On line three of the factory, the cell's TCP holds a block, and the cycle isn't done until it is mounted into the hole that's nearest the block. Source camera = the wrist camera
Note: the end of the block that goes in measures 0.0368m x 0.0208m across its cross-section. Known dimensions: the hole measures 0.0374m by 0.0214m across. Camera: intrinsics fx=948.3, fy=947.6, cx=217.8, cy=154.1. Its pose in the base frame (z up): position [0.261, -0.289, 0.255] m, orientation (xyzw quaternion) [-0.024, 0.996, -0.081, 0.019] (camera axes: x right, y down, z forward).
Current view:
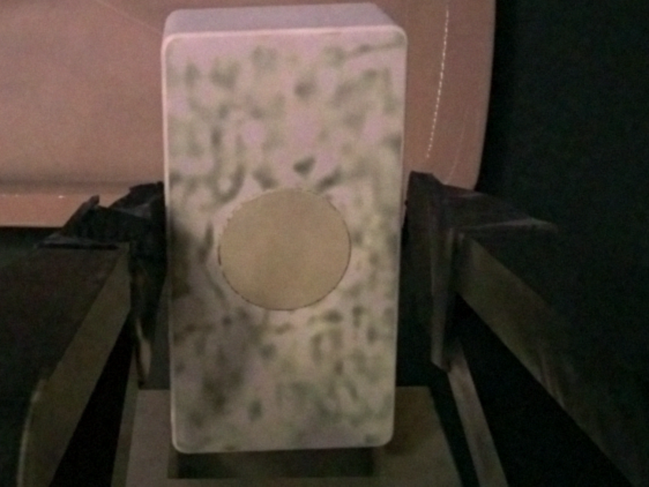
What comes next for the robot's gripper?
It's lined up and straight, so push it straight in.

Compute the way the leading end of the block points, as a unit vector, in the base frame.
[-0.06, 0.88, -0.47]

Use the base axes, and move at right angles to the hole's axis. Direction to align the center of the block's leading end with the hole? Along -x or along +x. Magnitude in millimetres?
0.4 mm +x

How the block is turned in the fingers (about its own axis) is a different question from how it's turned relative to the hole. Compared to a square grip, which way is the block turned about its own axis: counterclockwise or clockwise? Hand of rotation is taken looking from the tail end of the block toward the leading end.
counterclockwise
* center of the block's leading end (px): (278, 415)
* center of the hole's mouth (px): (275, 438)
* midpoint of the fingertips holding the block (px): (280, 201)
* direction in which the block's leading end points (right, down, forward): [0.03, 0.95, 0.31]
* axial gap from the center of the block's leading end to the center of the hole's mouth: 4.5 mm
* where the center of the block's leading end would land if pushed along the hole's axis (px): (278, 437)
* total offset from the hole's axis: 0.6 mm
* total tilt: 1°
